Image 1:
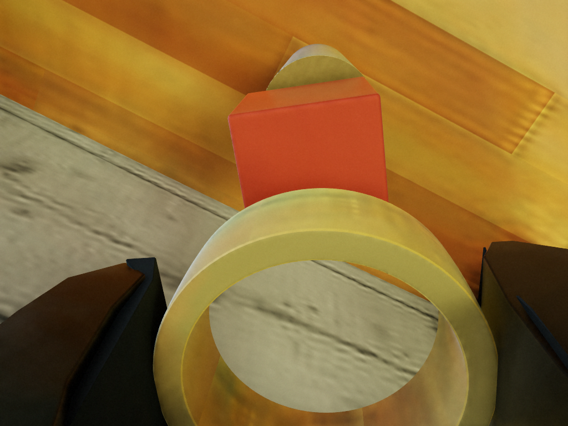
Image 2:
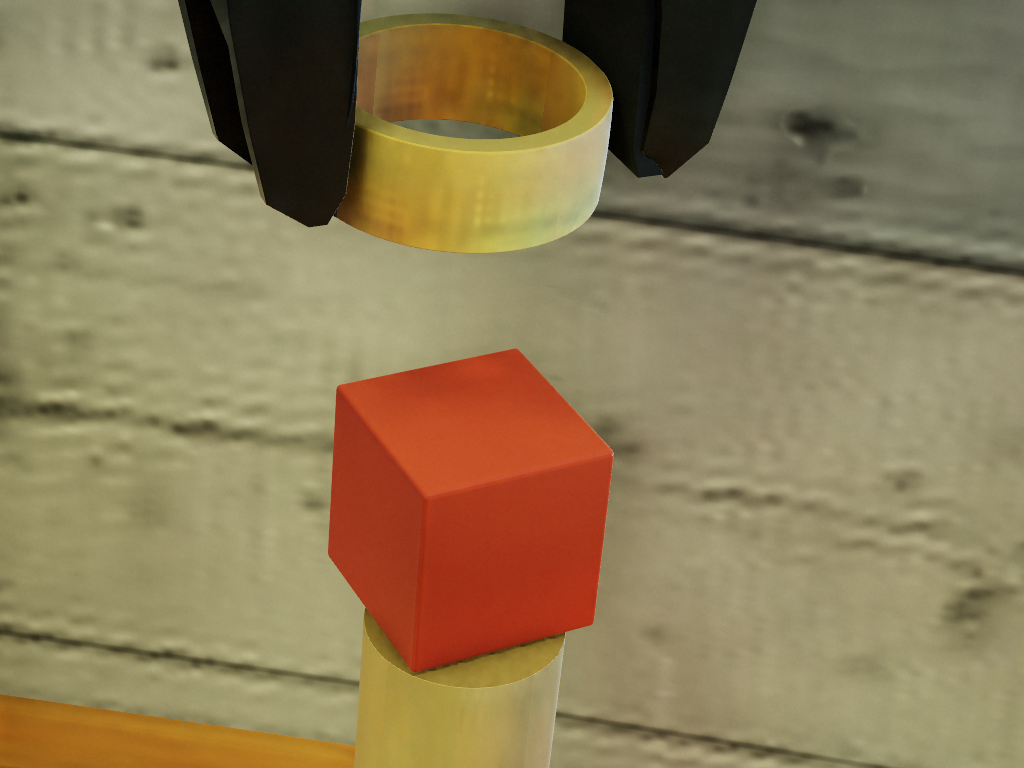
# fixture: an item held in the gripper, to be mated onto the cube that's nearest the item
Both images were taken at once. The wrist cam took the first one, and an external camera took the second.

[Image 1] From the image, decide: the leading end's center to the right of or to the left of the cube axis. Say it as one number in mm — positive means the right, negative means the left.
1.5
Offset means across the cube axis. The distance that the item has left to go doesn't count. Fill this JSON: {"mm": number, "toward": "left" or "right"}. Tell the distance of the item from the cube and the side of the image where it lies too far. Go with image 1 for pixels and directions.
{"mm": 1.5, "toward": "right"}
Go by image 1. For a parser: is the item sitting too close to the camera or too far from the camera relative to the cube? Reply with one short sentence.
It is too far from the camera.
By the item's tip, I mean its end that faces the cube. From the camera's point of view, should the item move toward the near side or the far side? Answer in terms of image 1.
Toward the near side.
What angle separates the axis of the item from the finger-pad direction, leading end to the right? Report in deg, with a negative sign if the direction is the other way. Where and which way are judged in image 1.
0
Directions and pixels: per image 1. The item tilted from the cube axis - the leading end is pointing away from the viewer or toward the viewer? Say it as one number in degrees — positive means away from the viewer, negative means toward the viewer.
1
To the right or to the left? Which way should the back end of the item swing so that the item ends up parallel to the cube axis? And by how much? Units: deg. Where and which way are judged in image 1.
1° right
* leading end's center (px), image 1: (321, 320)
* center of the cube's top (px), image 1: (312, 178)
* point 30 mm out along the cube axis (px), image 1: (310, 240)
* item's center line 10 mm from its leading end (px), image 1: (321, 363)
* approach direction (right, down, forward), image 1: [0.06, -0.36, 0.93]
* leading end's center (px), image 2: (450, 177)
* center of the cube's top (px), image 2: (473, 416)
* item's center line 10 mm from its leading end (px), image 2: (457, 111)
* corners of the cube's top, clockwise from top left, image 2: (333, 382), (518, 344), (617, 451), (424, 496)
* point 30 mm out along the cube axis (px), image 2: (491, 228)
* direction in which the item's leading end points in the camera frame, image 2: [-0.11, 0.83, 0.55]
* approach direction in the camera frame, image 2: [-0.08, 0.84, 0.54]
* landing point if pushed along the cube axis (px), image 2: (435, 371)
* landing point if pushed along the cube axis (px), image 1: (319, 235)
